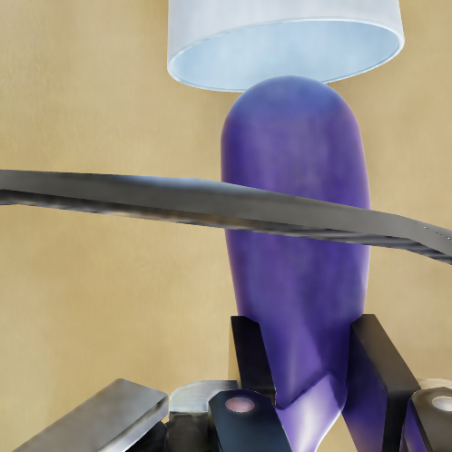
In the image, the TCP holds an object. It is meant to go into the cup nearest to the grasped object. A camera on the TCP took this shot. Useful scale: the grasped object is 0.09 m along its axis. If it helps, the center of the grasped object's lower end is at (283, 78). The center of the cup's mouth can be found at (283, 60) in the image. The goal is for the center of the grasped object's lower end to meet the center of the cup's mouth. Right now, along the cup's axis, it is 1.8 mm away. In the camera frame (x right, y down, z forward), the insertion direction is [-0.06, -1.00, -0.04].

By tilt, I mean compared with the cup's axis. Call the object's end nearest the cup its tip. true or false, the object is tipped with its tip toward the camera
false
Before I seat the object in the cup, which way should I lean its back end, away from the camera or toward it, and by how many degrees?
Away from the camera, by 4 degrees.
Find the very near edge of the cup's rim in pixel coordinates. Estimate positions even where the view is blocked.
(281, 23)
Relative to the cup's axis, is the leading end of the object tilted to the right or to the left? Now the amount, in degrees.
left, 1°
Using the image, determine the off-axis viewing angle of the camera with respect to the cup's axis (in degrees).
74°
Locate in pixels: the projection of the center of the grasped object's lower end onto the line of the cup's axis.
(283, 69)
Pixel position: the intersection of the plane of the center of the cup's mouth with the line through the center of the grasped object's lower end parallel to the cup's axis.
(283, 69)
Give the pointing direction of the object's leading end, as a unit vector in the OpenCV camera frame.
[-0.07, -1.00, 0.03]
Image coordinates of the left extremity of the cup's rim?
(172, 73)
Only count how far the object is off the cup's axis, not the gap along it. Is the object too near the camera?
No
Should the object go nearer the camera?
Yes
